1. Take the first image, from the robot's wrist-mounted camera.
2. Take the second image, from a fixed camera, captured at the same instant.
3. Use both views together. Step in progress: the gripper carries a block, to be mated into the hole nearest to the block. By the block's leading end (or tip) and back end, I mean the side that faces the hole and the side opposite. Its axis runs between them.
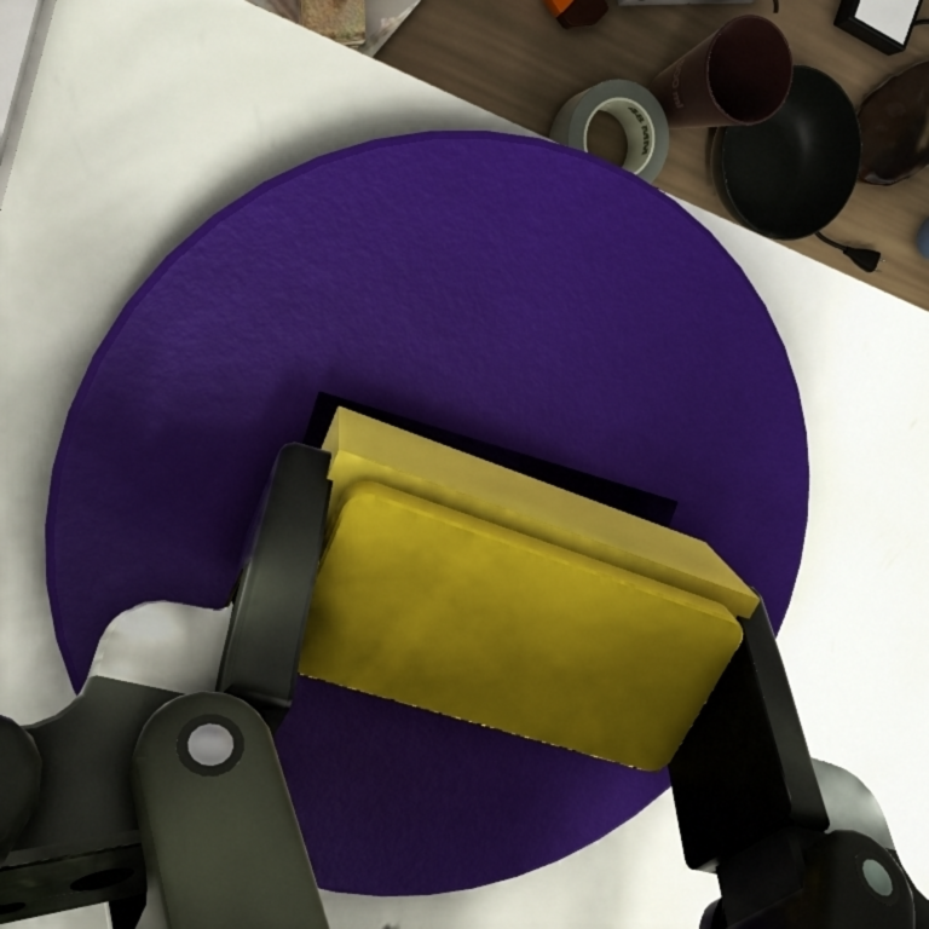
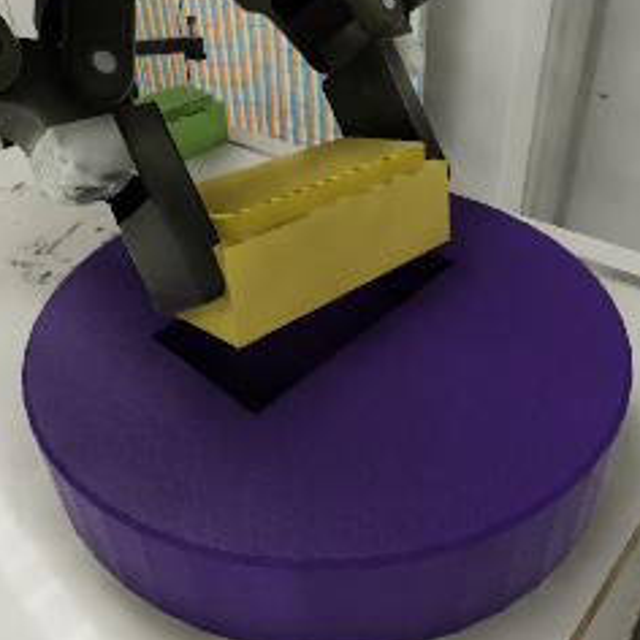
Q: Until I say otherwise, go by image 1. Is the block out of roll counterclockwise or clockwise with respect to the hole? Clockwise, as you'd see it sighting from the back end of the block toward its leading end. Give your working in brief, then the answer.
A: Across its leading end, its midline runs from [299, 501] to [661, 622]
Matched to the hole, that would run from [296, 509] to [665, 615]
So it's rolled about 3° clockwise
Final answer: clockwise

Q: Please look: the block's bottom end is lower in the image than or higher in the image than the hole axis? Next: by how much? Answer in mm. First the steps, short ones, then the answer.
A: Leading end at [491, 565], hole at [479, 548]
Gap along the axis ≈ 7.4 mm
Pushed straight in, it lands at [477, 551]
Its miss has a component of 2.2 px toward the bottom of the picture
Scale that way ≈ 5.7 px/mm
Offset = 2.2 / 5.7 = 0.4 mm
Final answer: lower, 0.4 mm

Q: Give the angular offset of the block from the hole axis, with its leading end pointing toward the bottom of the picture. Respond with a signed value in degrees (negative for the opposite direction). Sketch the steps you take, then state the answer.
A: Leading end at [491, 565]
20 mm back along its center line: [517, 632]
If it were straight, that would be at [539, 612]
The difference has a component of 17.8 px toward the bottom of the picture
At about 6.84 px/mm, that's 17.8 / 6.84 = 2.6 mm
Its back end leans asin(2.6 / 20) = 7° that way, so its leading end points toward the top of the picture
Final answer: -7

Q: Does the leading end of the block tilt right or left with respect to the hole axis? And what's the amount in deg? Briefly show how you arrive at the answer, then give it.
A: Leading end at [491, 565]
20 mm back along its center line: [517, 632]
If it were straight, that would be at [539, 612]
The difference has a component of 20.7 px left
At about 6.89 px/mm, that's 20.7 / 6.89 = 3.0 mm
Its back end leans asin(3.0 / 20) = 9° that way, so its leading end points right
Final answer: right, 9°
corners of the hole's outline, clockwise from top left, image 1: [318, 390], [678, 501], [612, 679], [251, 603]
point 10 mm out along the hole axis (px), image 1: [499, 568]
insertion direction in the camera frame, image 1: [-0.29, -0.21, 0.93]
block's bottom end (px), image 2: [306, 270]
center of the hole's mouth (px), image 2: [309, 297]
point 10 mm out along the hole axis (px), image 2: [307, 261]
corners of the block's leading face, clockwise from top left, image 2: [152, 303], [351, 219], [450, 239], [239, 348]
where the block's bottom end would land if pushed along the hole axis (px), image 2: [308, 296]
